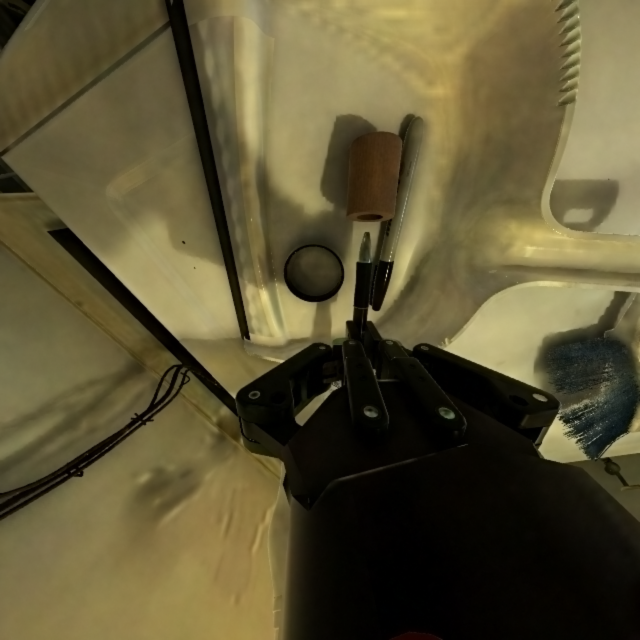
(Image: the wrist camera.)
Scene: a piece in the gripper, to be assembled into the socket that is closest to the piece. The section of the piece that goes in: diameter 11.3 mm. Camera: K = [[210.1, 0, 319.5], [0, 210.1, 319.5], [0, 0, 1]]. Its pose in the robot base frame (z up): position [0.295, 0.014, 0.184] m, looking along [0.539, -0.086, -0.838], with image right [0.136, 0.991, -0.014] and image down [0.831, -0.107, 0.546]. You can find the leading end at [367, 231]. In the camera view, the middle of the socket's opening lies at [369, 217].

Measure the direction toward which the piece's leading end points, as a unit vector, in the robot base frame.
[-0.97, 0.13, -0.19]
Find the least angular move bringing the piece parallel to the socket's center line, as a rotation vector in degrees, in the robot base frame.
[-1, -8, -2]
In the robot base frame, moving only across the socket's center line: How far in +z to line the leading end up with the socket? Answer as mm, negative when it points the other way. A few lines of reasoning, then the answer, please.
Move right ≈ 0.9 mm, along [0.10, 0.98, 0.19]
Move away from the camera ≈ 2.2 mm, along [0.34, 0.15, -0.93]
z: 0.9 × 0.19 + 2.2 × -0.93 = -1.9 mm
Final answer: -1.9
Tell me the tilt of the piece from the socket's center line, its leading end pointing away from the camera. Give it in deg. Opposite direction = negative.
-8
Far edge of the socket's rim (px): [369, 220]
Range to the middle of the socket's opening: 15.7 cm
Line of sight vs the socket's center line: 78°
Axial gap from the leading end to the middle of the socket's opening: 9.2 mm
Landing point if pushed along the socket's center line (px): [368, 216]
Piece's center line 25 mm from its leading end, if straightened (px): [363, 270]
